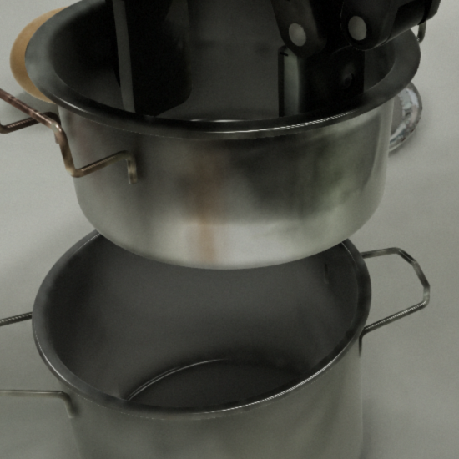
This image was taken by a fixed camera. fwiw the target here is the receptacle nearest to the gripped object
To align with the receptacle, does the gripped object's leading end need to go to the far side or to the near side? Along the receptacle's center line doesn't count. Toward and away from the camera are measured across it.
near side

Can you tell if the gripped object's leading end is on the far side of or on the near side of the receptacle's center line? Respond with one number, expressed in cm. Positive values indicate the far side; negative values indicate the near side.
1.36

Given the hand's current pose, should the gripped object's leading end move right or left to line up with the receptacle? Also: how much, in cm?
left, 1.20 cm

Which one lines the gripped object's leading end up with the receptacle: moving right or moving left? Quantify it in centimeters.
left, 1.20 cm

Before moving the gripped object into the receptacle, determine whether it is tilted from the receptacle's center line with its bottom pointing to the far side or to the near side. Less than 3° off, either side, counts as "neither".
near side

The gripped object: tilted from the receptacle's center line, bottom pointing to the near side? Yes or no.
yes

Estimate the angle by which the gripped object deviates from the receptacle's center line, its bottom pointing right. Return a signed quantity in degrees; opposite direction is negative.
-3

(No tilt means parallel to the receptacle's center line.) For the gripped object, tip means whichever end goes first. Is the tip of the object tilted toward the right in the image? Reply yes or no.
no

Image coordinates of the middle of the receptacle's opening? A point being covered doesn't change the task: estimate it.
(203, 292)

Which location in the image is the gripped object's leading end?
(233, 191)

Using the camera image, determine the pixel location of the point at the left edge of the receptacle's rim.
(43, 312)

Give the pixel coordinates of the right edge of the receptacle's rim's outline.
(357, 272)

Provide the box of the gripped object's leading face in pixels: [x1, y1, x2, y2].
[84, 124, 379, 274]

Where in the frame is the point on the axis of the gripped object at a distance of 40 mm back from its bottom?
(227, 60)

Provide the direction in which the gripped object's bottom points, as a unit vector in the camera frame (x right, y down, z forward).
[-0.04, 0.82, 0.57]

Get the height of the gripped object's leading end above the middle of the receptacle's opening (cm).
2.44 cm

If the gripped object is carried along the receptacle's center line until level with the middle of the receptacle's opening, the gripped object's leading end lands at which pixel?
(241, 257)
